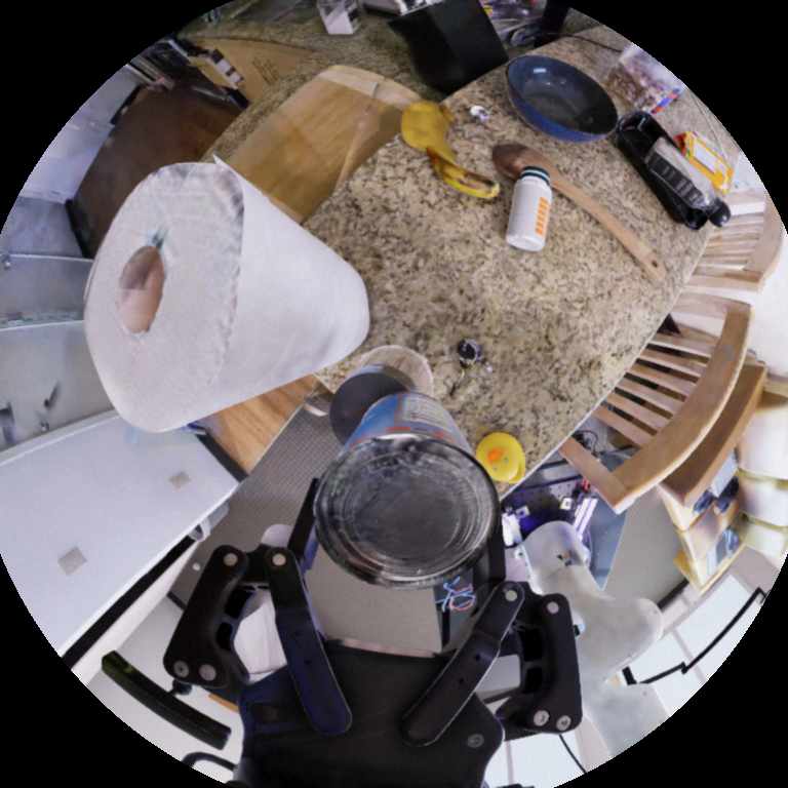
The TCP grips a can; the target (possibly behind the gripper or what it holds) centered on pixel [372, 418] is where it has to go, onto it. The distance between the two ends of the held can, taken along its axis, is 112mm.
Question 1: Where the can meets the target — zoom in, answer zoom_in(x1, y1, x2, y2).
zoom_in(230, 330, 520, 620)
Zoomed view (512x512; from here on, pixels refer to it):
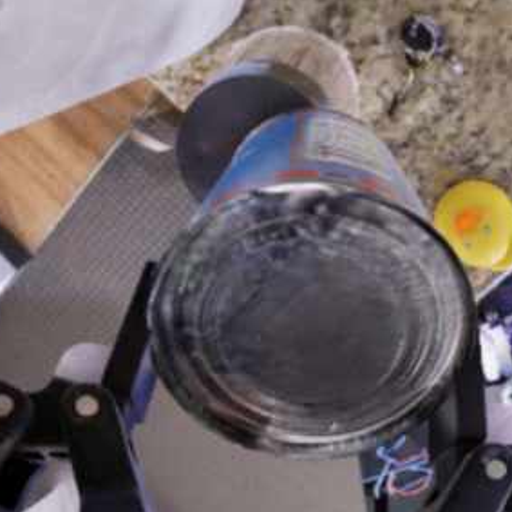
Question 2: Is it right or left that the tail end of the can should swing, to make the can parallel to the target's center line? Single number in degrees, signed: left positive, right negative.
2
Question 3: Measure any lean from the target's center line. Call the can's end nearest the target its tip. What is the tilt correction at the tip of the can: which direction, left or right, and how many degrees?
Right, 2°
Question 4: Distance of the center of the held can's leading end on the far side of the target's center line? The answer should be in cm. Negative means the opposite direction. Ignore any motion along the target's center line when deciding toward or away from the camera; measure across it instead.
0.2
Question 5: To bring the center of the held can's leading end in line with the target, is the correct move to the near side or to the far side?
near side
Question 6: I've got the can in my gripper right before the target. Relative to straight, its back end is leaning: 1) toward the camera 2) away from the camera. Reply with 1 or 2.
1
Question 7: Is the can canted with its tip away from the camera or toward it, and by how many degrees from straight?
Tip away from the camera, 5°
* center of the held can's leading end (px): (314, 196)
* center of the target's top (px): (251, 155)
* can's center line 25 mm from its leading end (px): (313, 215)
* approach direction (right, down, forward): [0.11, -0.21, 0.97]
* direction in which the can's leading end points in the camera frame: [0.05, -0.14, 0.99]
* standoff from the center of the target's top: 1.4 cm
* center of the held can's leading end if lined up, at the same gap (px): (245, 165)
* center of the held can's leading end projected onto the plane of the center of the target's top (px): (316, 185)
